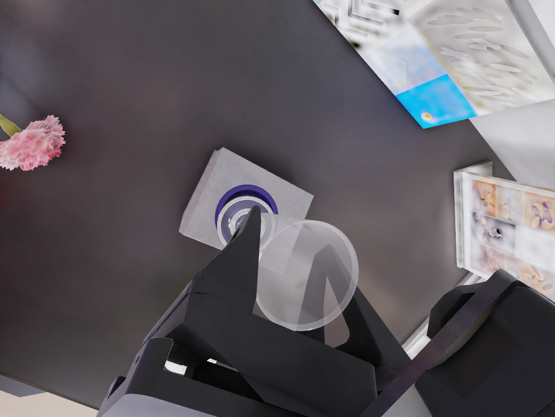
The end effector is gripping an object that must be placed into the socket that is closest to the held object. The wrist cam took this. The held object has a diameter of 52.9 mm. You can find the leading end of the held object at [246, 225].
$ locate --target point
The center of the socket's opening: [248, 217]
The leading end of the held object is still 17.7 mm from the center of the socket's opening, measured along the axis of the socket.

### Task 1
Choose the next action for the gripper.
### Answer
Tilt the object's rear end 6° toward the top of the picture and 7° to the far side, pivoting on its leading end. Move the object 7.0 mm toward the top of the picture and 6.0 mm to the far side. Then slide it straight in.

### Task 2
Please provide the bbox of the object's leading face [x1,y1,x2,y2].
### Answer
[216, 195, 275, 254]

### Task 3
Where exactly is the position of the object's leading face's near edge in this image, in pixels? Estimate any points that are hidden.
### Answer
[217, 219]

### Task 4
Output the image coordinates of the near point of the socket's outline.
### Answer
[220, 212]

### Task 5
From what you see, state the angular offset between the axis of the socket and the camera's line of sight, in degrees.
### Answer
19°

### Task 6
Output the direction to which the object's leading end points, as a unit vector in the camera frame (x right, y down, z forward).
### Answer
[-0.28, -0.09, 0.96]

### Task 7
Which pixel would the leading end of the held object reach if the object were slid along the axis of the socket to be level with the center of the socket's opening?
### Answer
[240, 224]

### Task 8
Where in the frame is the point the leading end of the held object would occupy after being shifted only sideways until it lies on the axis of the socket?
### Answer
[254, 218]

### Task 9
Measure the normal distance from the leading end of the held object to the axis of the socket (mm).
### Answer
9.2 mm
